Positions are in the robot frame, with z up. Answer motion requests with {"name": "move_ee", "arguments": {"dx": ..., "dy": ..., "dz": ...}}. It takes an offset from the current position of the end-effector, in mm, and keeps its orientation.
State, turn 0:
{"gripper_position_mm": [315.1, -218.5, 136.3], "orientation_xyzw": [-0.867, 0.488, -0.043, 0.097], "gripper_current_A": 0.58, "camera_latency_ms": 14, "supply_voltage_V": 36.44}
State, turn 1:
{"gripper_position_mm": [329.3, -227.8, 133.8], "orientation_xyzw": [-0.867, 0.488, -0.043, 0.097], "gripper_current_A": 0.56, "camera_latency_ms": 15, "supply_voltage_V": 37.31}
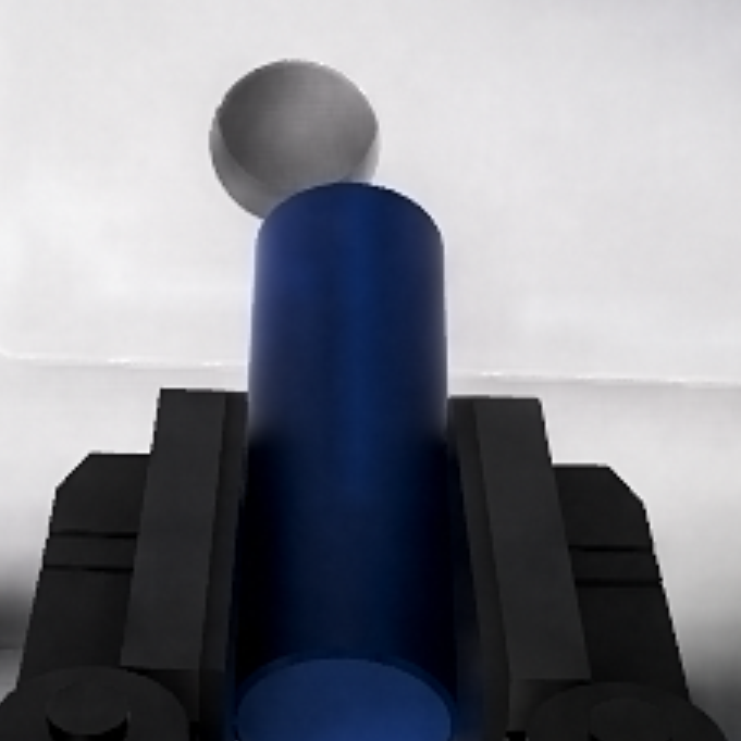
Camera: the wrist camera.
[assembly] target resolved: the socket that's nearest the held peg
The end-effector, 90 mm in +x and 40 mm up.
{"name": "move_ee", "arguments": {"dx": 90.0, "dy": 0.0, "dz": 40.0}}
